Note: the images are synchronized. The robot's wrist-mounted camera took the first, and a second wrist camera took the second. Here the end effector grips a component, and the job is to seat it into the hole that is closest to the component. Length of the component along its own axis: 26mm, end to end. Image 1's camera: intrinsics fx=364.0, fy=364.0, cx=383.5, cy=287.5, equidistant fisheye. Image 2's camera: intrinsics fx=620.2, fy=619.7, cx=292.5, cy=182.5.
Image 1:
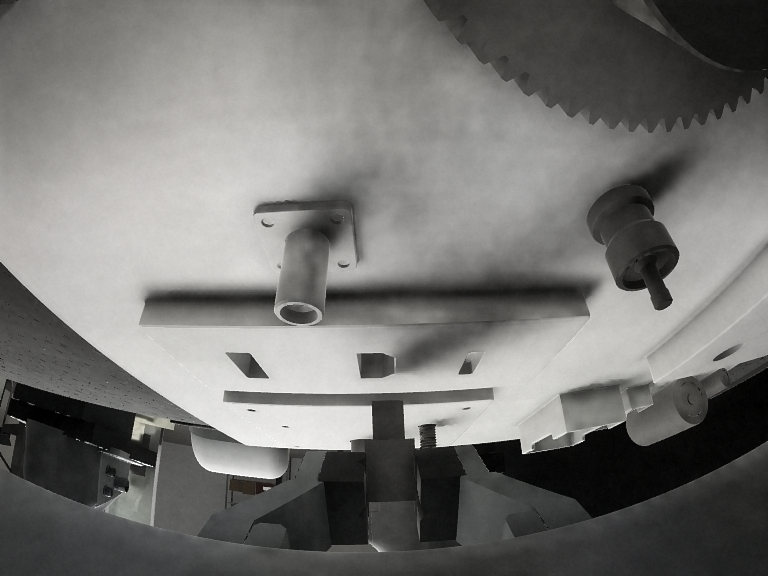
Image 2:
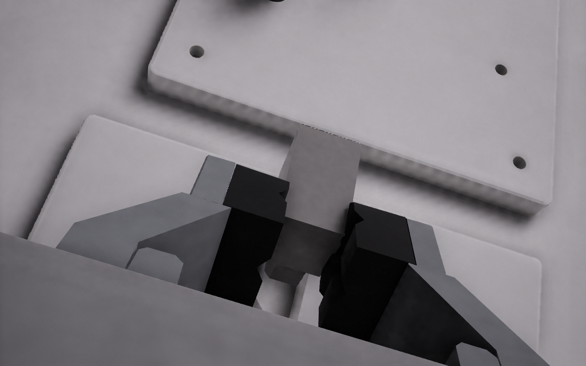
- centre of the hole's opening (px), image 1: (376, 367)
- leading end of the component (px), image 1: (387, 404)
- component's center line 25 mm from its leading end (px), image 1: (390, 493)
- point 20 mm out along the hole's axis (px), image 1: (378, 437)
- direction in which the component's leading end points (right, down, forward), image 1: [-0.03, -0.91, 0.42]
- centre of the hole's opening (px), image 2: (284, 278)
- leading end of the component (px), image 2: (286, 246)
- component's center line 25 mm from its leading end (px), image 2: (321, 179)
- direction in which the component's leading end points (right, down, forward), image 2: [-0.26, 0.56, 0.79]
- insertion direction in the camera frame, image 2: [-0.23, 0.42, 0.88]
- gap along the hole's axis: 9.9 mm
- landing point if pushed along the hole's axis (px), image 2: (276, 261)
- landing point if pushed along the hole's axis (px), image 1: (386, 371)
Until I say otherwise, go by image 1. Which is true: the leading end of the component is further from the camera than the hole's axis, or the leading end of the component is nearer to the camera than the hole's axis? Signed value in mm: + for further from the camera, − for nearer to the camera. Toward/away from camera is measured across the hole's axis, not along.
3.4
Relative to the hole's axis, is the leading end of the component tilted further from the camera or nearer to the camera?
nearer
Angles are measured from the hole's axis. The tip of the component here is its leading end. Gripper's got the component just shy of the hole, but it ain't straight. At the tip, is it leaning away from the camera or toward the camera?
Toward
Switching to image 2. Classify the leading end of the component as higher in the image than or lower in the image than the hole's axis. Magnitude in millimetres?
higher, 3.9 mm
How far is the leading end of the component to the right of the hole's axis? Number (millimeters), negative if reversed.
-1.8
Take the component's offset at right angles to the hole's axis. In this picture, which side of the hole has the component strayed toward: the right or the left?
It has strayed toward the left.
